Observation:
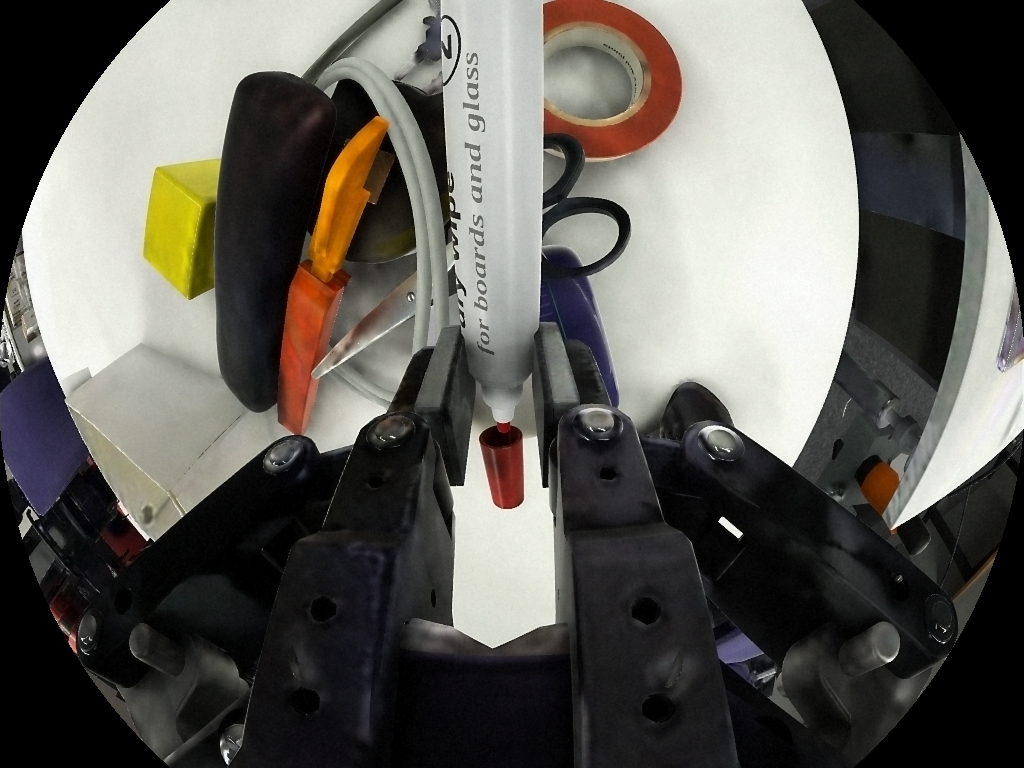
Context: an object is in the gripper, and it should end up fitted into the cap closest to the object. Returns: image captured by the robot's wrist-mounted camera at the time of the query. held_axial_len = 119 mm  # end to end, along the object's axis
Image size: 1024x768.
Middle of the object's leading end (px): (503, 430)
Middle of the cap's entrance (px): (500, 435)
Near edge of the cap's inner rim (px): (501, 446)
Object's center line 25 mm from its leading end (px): (501, 365)
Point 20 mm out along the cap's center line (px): (494, 381)

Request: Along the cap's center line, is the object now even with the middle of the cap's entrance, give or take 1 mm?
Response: No
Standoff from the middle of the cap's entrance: 6.7 mm
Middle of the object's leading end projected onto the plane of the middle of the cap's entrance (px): (505, 447)

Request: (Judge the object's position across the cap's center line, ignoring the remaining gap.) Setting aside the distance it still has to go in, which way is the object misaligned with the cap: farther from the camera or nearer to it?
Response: Nearer

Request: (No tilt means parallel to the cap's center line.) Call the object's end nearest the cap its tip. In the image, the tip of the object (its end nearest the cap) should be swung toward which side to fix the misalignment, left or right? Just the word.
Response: right

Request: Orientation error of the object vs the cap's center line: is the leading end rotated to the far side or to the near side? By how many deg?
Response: Far side, 15.3°

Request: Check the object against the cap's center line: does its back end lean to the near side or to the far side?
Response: Near side
